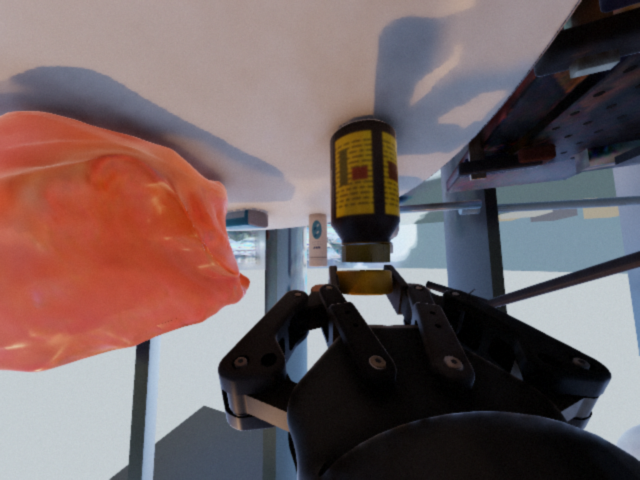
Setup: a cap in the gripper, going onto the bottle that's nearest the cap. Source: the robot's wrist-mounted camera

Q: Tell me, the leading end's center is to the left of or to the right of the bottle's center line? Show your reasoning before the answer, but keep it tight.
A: Leading end at (362, 270), bottle at (365, 262)
Gap along the axis ≈ 6.0 mm
Pushed straight on, it lands at (362, 262)
Its miss has a component of 3.2 px left
Scale that way ≈ 1.34 px/mm
Offset = 3.2 / 1.34 = 2.4 mm
Answer: Left
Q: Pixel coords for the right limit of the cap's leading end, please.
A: (391, 270)
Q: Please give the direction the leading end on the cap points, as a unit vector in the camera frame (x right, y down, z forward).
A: [0.00, -0.99, 0.14]
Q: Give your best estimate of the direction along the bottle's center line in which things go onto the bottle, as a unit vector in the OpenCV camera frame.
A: [-0.01, -1.00, 0.09]
